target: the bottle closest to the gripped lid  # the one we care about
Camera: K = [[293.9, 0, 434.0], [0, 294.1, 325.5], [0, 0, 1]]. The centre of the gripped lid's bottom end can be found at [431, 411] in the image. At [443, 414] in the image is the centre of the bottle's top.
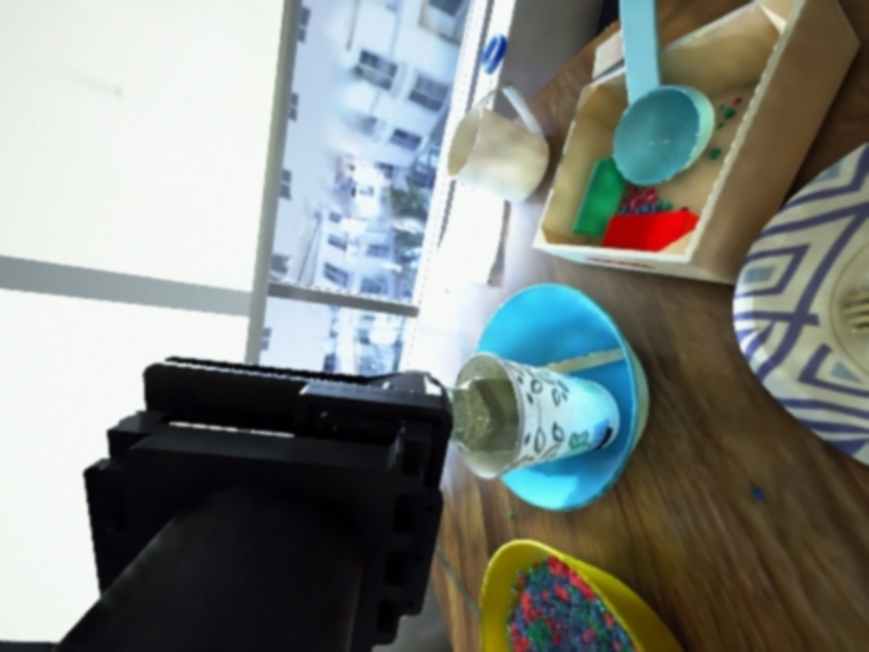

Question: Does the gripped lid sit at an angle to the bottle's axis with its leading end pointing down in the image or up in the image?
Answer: up
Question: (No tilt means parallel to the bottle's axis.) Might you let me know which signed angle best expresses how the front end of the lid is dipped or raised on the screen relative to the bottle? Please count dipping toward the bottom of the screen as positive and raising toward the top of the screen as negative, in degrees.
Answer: -9°
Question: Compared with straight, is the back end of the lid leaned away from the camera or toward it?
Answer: Toward the camera
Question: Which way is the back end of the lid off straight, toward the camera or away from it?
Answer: Toward the camera, by 7°.
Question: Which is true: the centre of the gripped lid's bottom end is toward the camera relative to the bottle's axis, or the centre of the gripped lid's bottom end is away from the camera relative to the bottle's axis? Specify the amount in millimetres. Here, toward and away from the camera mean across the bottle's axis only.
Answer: Hard to tell from this view: somewhere between 21 mm toward and 10 mm toward. A closer look or another angle would help.
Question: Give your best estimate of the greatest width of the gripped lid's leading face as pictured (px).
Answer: 74 px
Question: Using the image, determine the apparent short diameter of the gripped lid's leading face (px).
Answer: 38 px
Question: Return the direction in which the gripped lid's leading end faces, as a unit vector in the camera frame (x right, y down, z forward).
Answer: [0.83, 0.01, 0.56]
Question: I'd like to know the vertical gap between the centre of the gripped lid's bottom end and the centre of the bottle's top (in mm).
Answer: 16 mm
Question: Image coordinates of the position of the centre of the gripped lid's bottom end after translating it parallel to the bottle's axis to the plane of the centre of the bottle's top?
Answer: [453, 412]
